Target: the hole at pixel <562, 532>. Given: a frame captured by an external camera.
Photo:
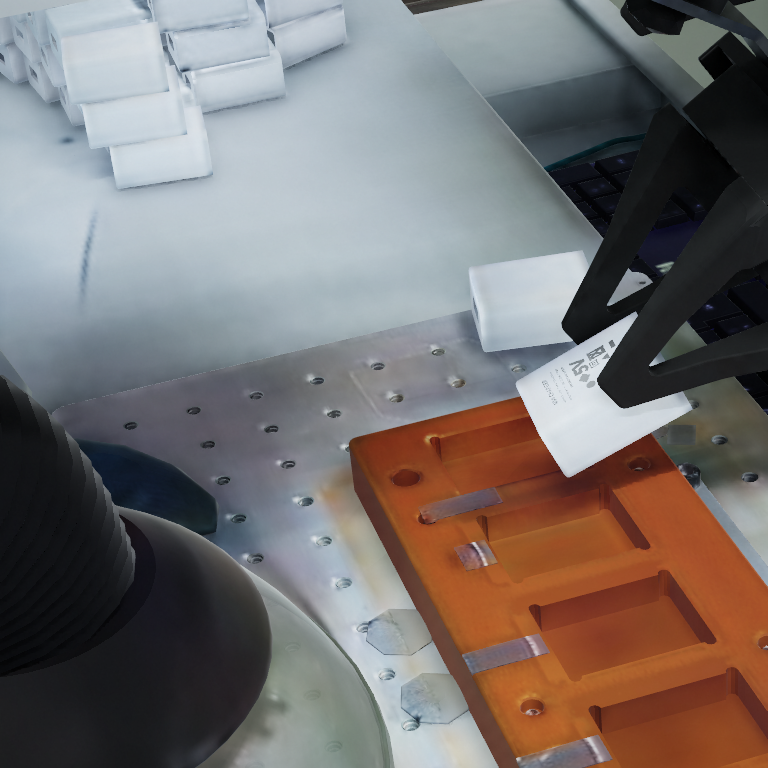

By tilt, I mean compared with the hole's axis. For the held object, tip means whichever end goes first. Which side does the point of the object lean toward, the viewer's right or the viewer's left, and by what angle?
The viewer's right, 21.6°
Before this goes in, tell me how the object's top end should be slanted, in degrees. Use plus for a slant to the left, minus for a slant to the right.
-21.6°
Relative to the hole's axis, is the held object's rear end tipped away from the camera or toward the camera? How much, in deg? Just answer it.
Toward, 7.8 degrees
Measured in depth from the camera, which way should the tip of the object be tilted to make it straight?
Toward the camera
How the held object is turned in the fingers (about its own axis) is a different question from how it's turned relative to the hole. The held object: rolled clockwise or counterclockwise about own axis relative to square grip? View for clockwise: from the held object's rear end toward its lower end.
Clockwise
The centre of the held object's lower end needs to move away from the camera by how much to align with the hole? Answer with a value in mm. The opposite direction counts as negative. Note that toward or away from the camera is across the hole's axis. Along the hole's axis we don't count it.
-24.0
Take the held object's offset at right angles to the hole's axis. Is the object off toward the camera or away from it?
away
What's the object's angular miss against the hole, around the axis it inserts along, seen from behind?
5.2 degrees clockwise
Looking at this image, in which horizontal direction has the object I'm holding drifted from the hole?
To the right.
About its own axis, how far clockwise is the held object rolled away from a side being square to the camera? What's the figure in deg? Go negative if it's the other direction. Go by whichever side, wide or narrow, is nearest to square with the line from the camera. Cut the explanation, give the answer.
1.2
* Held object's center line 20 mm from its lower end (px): [591, 376]
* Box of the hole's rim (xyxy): [473, 483, 653, 584]
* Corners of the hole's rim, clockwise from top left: [473, 517], [607, 483], [653, 547], [513, 584]
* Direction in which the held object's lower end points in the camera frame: [0.46, 0.68, 0.57]
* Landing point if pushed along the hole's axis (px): [618, 486]
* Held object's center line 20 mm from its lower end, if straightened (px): [614, 367]
